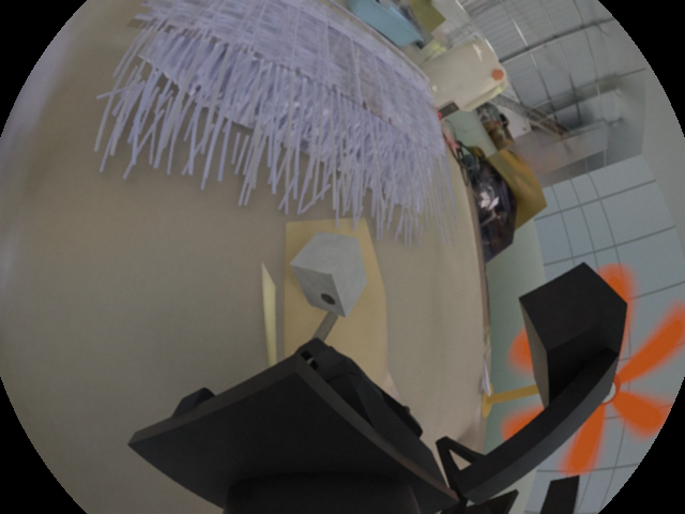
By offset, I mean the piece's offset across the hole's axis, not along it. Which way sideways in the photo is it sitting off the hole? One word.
right
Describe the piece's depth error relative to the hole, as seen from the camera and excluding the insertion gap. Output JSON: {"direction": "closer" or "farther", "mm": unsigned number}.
{"direction": "closer", "mm": 7}
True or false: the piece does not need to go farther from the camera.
False
